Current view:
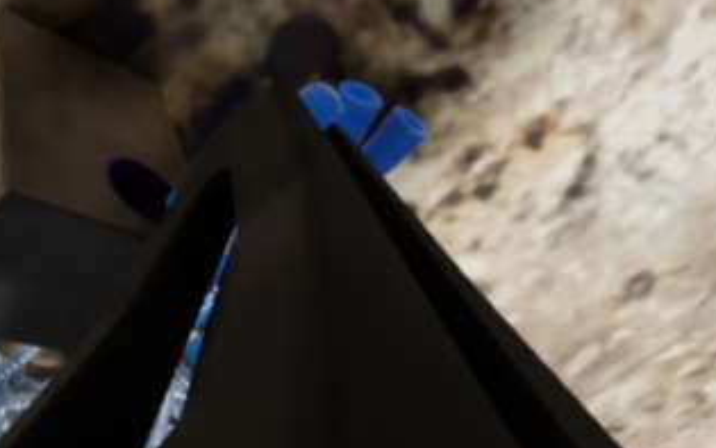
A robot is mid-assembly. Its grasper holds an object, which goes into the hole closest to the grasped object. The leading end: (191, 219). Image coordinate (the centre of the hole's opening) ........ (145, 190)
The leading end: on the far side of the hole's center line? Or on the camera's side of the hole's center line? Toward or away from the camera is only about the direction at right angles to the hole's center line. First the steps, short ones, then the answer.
Leading end at (191, 219), hole at (145, 190)
Gap along the axis ≈ 3.0 mm
Pushed straight in, it lands at (178, 233)
Its miss has a component of 10.3 px towards the camera
Scale that way ≈ 3.43 px/mm
Offset = 10.3 / 3.43 = 3.0 mm
Answer: camera's side
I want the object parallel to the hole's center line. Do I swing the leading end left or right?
right
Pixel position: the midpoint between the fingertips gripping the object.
(275, 131)
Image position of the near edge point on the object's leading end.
(180, 233)
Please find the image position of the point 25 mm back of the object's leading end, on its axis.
(316, 108)
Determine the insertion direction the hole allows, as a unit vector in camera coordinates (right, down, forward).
[-0.66, 0.71, 0.26]
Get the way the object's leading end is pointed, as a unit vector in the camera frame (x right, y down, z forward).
[-0.71, 0.63, 0.30]
